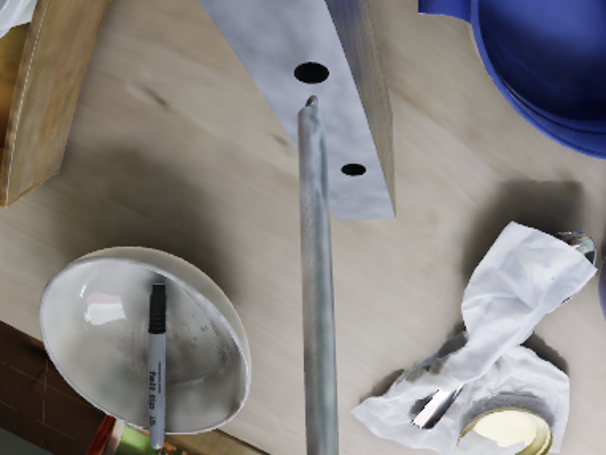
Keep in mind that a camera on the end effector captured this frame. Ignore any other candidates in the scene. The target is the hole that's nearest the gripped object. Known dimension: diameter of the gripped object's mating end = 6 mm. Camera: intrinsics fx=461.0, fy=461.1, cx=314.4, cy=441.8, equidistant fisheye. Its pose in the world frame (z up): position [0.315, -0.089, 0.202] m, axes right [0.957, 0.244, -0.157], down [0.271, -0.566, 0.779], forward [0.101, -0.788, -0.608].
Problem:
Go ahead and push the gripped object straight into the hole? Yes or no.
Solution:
No. Swing the gripped object's rear end 3.1° to the left, pivoting on its leading end. Then guide it straight in.

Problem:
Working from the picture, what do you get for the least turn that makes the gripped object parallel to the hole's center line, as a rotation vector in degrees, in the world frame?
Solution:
[2, -2, -2]

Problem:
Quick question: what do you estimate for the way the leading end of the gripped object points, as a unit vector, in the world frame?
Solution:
[-0.30, 0.57, -0.77]

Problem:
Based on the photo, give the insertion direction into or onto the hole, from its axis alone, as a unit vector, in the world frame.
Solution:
[-0.25, 0.60, -0.76]
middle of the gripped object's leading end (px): [310, 97]
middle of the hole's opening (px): [311, 73]
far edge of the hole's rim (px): [311, 84]
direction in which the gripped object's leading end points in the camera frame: [-0.03, -1.00, -0.01]
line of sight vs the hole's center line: 46.5°

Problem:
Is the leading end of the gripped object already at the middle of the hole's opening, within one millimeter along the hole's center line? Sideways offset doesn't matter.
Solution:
no
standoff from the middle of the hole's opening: 8.3 mm
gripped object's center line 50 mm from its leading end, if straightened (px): [303, 301]
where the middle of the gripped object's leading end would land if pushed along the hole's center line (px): [311, 72]
